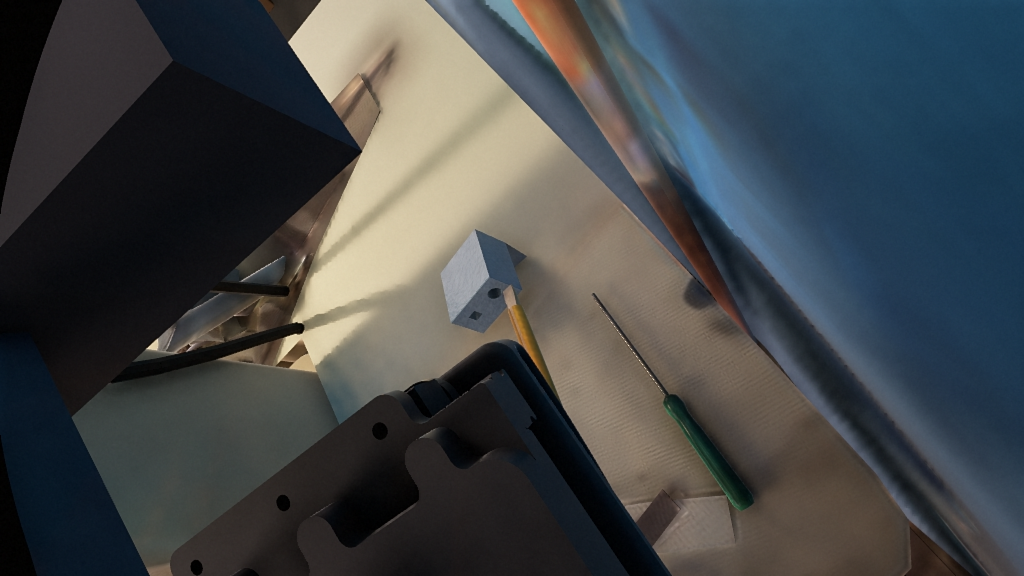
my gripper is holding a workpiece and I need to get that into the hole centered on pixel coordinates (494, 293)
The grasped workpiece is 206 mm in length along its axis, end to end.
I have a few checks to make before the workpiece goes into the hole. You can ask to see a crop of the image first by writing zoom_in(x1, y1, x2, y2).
zoom_in(470, 250, 570, 350)
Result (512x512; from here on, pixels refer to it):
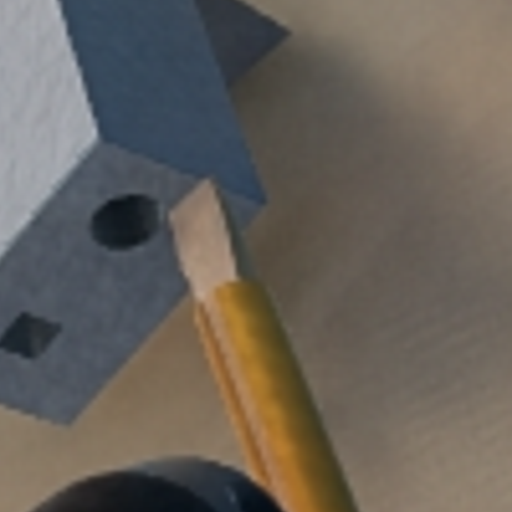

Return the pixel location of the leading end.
x=191, y=196

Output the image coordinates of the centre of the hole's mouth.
x=127, y=221

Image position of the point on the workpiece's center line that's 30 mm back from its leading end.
x=288, y=419

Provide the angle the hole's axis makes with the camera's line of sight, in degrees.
45°

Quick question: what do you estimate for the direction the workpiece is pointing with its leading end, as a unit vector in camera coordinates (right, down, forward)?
[-0.29, -0.65, 0.70]

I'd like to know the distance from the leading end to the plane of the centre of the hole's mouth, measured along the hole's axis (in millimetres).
2.1 mm

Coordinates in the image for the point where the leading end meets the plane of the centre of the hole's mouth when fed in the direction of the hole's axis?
x=186, y=181

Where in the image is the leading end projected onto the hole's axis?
x=131, y=236

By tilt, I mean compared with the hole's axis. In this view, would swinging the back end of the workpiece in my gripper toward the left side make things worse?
No

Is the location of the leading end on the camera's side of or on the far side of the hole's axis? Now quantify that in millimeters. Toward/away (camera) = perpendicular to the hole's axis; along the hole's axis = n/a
Camera's side, 2.8 mm

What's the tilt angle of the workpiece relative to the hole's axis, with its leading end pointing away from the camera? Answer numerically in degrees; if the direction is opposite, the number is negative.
0
